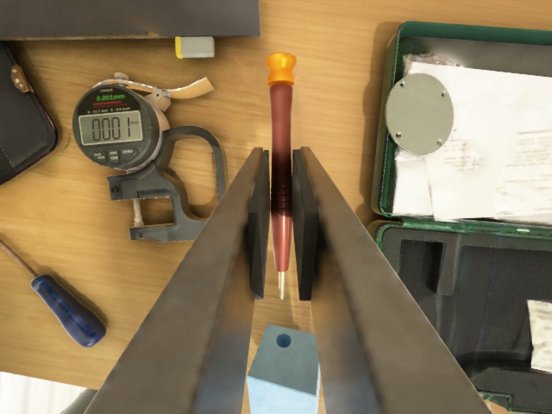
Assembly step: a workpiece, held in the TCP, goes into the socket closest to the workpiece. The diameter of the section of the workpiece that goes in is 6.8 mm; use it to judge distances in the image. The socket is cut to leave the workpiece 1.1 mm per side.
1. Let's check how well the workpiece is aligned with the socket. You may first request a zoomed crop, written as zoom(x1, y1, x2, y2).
zoom(210, 240, 370, 400)
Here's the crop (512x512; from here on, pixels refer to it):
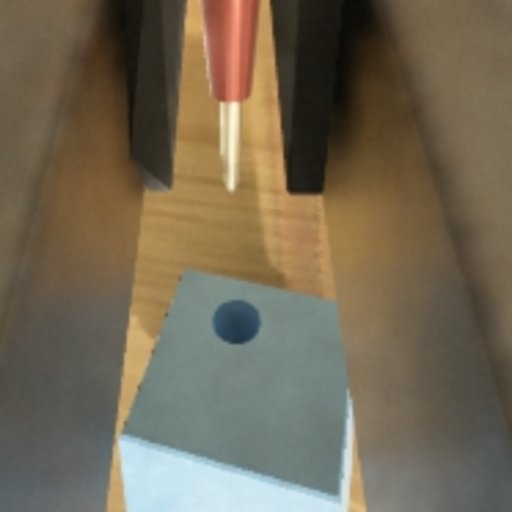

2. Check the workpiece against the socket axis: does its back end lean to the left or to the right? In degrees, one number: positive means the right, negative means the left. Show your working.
Leading end at (231, 194)
30 mm back along its center line: (230, 30)
If it were straight, that would be at (226, 32)
The difference has a component of 4.4 px to the right
At about 6.62 px/mm, that's 4.4 / 6.62 = 0.7 mm
Its back end leans asin(0.7 / 30) = 1° that way, so its leading end points to the left
=> 1

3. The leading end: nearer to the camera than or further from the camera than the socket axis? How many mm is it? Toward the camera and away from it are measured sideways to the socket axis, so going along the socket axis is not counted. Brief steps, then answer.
Leading end at (231, 194), socket at (236, 321)
Gap along the axis ≈ 31.5 mm
Pushed straight in, it lands at (236, 337)
Its miss has a component of 15.9 px nearer to the camera
Scale that way ≈ 5.07 px/mm
Offset = 15.9 / 5.07 = 3.1 mm
=> Nearer, 3.1 mm
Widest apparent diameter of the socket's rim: 49 px
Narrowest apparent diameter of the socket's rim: 44 px
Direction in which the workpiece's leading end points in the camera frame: [0.01, 0.96, 0.29]
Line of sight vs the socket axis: 40 degrees
